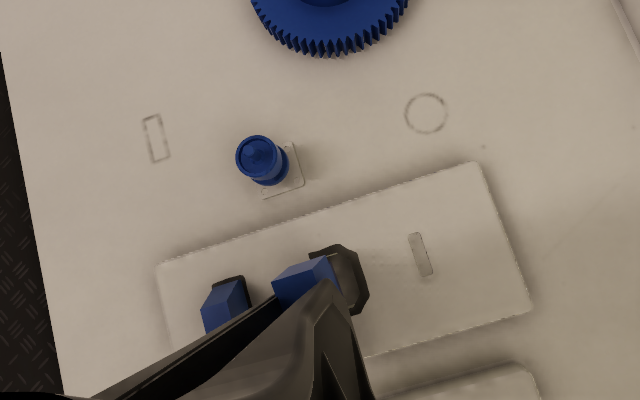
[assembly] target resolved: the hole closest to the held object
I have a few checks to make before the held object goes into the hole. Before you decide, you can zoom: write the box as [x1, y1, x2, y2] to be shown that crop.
[270, 240, 380, 350]
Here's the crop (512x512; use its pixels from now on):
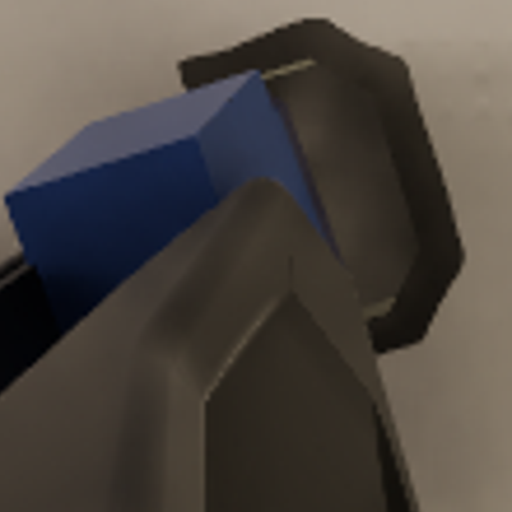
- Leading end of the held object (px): (263, 204)
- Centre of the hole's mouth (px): (328, 191)
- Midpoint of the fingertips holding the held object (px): (175, 266)
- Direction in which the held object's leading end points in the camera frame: [0.24, -0.11, 0.97]
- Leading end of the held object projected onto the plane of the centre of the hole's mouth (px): (272, 200)
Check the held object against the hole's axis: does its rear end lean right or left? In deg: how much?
Can't tell exactly from this view: probably between 26° left and 12° right. I'd look again from closer, or from another side.
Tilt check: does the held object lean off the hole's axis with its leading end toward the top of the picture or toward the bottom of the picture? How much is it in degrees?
Unclear from this view: somewhere between 21° up and 17° down. I'd look again from closer, or from another side.
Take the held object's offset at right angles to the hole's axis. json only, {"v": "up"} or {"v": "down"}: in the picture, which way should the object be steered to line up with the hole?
{"v": "up"}
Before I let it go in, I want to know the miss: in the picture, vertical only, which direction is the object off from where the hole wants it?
Down
